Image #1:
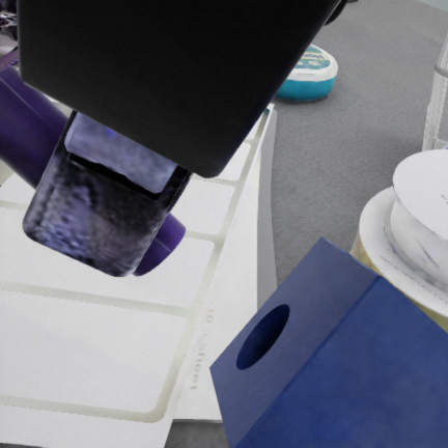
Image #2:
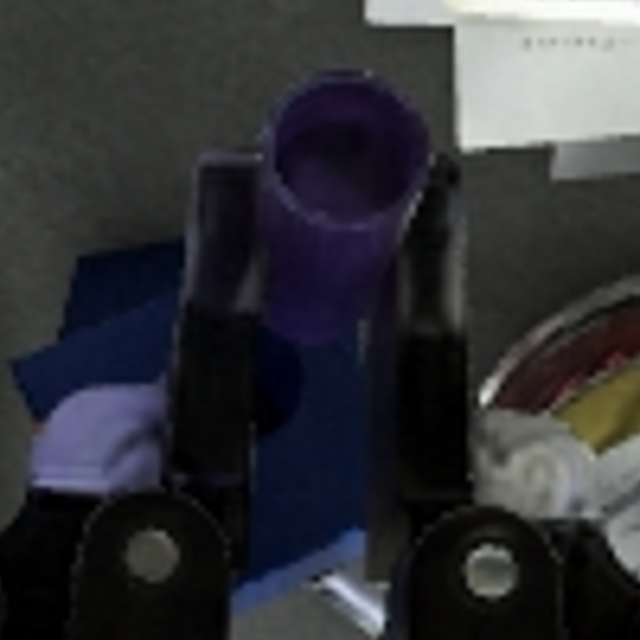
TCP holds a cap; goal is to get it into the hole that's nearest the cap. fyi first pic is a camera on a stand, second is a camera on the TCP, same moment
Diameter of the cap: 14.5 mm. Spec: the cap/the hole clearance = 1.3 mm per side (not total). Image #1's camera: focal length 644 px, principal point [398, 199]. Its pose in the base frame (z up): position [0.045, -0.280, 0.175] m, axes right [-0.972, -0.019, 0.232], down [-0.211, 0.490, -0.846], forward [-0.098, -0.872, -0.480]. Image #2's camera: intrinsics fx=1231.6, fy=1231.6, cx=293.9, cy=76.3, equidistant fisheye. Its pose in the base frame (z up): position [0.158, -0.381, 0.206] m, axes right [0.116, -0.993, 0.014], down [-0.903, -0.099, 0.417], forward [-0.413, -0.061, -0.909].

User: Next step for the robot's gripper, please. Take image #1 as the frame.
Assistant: Tilt the cap's back end 4.4° toward the bottom of the picture and 7.3° to the far side, pivoting on its leading end. Shift the cap 1.2 mm toward the bottom of the picture and 7.0 mm to the near side. Then slide it straight in.
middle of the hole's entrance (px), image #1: [263, 336]
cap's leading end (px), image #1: [160, 251]
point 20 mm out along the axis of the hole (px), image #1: [190, 281]
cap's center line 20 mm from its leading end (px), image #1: [87, 185]
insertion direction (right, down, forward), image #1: [0.68, 0.64, 0.35]
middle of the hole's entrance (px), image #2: [241, 379]
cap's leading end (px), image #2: [312, 283]
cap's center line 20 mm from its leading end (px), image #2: [325, 235]
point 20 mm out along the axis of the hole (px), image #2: [252, 329]
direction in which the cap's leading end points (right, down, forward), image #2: [-0.05, 0.40, 0.91]
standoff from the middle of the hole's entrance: 27.7 mm
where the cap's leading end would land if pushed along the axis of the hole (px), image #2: [289, 359]
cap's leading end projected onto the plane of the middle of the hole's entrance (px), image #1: [258, 325]
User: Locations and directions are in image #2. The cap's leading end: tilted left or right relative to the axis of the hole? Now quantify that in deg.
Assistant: 1.3° right
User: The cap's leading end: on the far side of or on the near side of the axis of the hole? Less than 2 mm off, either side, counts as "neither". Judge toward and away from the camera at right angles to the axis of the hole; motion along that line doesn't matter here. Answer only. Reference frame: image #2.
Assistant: far side
